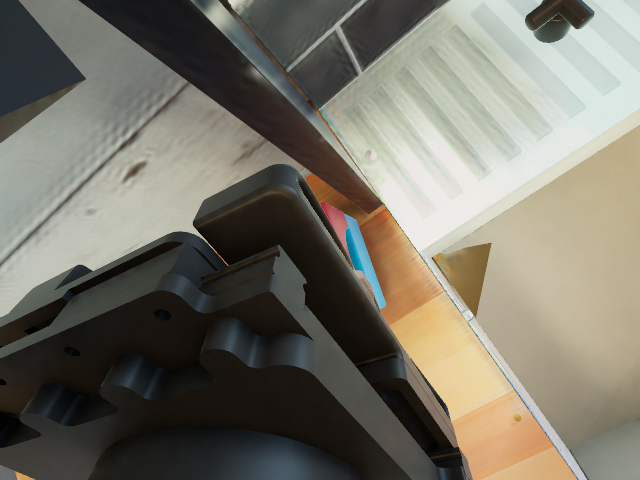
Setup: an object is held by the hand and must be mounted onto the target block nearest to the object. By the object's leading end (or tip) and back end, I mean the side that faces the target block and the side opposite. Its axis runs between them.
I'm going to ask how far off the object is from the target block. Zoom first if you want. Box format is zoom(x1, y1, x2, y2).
zoom(200, 120, 440, 360)
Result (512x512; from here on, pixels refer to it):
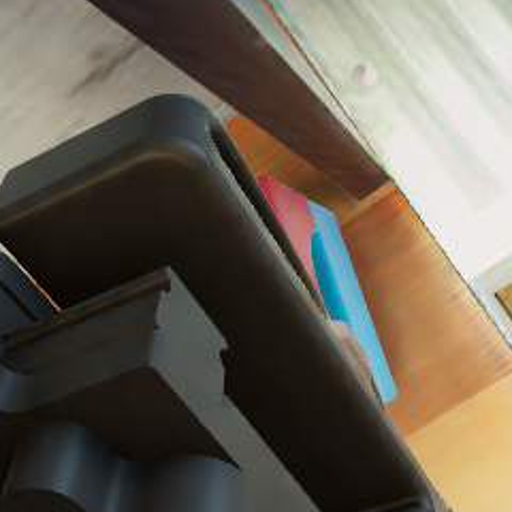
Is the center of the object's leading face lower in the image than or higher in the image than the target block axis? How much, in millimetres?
2.2 mm lower
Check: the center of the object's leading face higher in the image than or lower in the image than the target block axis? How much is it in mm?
2.2 mm lower
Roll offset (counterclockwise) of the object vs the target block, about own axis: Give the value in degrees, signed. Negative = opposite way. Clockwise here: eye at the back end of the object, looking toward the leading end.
0.9
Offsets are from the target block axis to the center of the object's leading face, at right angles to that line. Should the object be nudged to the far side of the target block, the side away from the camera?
Yes
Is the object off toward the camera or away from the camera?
toward the camera
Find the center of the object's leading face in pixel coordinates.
x=292, y=326
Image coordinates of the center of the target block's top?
x=287, y=317
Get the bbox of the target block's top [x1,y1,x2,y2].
[205, 195, 378, 442]
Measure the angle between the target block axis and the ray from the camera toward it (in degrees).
18.7
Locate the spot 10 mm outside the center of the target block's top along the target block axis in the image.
x=274, y=317
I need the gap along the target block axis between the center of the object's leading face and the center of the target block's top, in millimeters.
2.2
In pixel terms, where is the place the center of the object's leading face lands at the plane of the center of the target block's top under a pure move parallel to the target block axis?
x=294, y=326
